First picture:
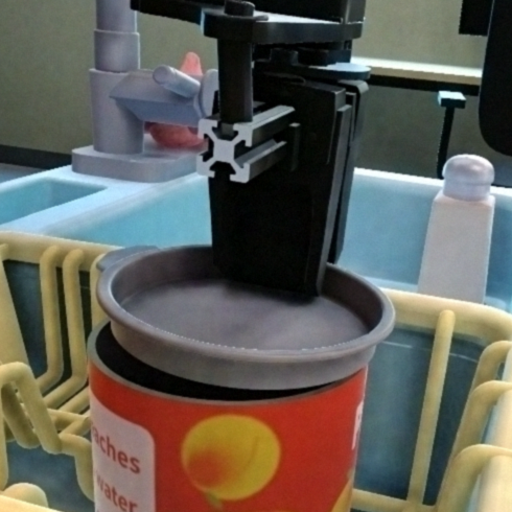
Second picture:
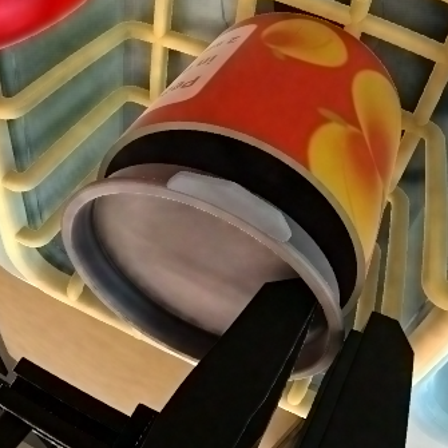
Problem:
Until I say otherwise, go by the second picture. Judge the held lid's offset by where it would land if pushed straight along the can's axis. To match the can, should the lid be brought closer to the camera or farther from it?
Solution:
Closer
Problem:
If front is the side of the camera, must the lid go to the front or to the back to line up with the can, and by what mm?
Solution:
To the front, 3.8 mm.
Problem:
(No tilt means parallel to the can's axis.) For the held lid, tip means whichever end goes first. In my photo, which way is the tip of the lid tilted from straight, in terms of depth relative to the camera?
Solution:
Toward the camera
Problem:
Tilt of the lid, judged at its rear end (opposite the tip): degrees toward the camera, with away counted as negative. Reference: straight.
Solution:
-4°
